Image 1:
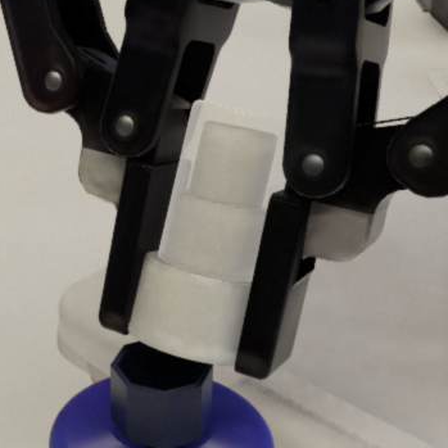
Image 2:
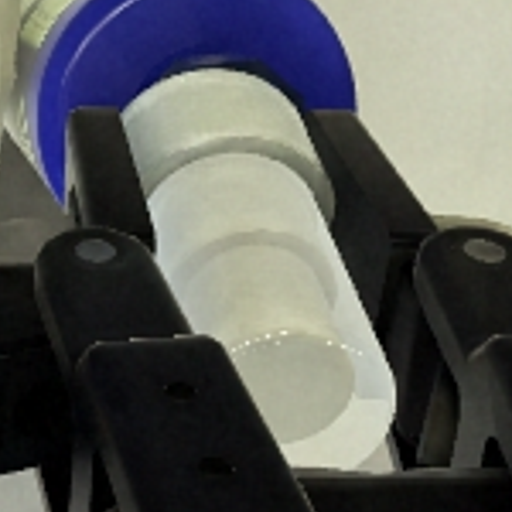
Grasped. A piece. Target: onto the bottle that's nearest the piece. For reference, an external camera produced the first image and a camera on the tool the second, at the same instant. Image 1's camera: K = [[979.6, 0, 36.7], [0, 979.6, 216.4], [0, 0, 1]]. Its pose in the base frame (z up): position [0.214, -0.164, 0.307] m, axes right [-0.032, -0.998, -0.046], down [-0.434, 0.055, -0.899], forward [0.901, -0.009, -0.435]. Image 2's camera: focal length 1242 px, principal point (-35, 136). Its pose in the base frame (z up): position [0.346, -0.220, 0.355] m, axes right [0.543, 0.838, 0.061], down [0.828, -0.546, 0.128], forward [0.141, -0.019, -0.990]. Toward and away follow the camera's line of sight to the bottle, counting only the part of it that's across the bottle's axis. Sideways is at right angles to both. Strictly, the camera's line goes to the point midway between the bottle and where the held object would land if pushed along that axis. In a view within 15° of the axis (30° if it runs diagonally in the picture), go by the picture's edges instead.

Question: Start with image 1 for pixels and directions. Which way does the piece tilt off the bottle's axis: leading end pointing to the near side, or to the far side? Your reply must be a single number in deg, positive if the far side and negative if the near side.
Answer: -19
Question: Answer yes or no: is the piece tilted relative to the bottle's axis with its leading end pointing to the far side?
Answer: No
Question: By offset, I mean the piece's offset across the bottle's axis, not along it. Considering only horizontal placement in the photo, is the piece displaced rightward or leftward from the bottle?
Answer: It's displaced rightward.
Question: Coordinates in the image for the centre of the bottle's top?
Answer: (161, 364)
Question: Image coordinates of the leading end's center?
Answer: (191, 343)
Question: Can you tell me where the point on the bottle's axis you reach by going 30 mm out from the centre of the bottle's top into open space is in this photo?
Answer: (162, 242)
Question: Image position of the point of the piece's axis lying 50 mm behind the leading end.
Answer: (244, 114)
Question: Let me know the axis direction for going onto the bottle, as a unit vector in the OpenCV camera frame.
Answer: [0.05, 0.90, 0.43]
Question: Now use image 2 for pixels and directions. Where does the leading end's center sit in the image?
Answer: (204, 160)
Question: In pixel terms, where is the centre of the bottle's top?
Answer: (234, 135)
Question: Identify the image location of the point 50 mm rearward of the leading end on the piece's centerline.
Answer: (286, 410)
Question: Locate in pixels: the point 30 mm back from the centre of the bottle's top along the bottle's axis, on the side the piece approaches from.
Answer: (305, 168)
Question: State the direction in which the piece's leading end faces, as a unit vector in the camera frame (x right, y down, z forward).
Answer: [0.00, -0.49, 0.87]
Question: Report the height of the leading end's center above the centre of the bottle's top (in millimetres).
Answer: 5.4 mm
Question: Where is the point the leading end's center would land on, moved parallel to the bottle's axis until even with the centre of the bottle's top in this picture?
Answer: (194, 154)
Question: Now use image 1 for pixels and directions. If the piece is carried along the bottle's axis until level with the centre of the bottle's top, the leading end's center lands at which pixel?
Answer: (190, 364)
